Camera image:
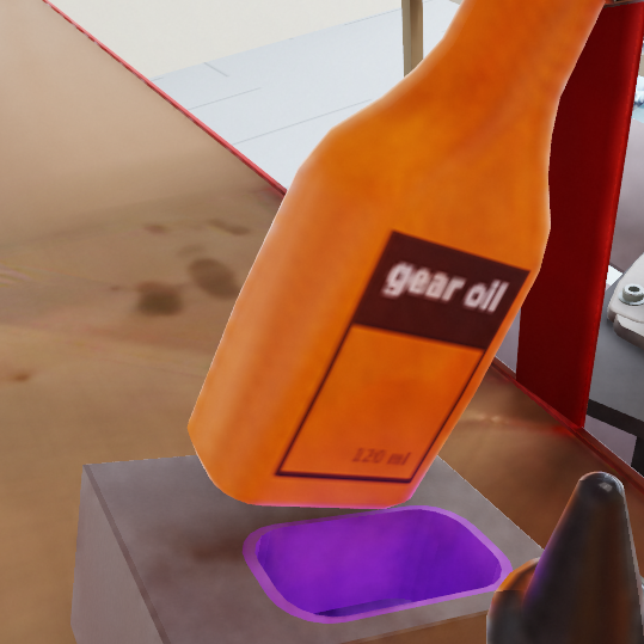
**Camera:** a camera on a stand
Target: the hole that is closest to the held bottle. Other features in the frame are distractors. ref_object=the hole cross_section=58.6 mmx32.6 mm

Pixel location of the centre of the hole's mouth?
(381, 556)
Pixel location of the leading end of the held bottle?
(299, 471)
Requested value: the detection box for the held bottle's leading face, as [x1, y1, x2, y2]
[189, 430, 397, 511]
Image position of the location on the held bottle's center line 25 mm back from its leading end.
(342, 384)
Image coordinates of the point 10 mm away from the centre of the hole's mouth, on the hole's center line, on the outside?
(390, 520)
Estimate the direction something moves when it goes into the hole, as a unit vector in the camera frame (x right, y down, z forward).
[-0.19, 0.90, 0.39]
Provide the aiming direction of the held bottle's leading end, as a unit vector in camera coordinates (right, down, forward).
[-0.41, 0.82, 0.39]
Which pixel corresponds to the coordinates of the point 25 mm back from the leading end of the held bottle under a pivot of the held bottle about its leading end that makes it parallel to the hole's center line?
(317, 375)
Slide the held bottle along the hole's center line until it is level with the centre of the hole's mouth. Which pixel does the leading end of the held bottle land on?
(289, 517)
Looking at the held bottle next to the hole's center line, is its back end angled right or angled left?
right
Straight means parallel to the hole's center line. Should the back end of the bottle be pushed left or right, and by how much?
Left, 14°
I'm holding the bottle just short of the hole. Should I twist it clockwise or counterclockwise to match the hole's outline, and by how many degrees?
Clockwise, 2 degrees.
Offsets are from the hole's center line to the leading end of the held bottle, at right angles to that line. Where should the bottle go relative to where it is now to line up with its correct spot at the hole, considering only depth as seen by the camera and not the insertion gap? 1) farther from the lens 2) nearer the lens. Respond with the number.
2
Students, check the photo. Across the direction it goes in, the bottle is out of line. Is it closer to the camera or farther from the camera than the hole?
Farther
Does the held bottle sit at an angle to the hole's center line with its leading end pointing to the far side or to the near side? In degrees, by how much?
0 degrees
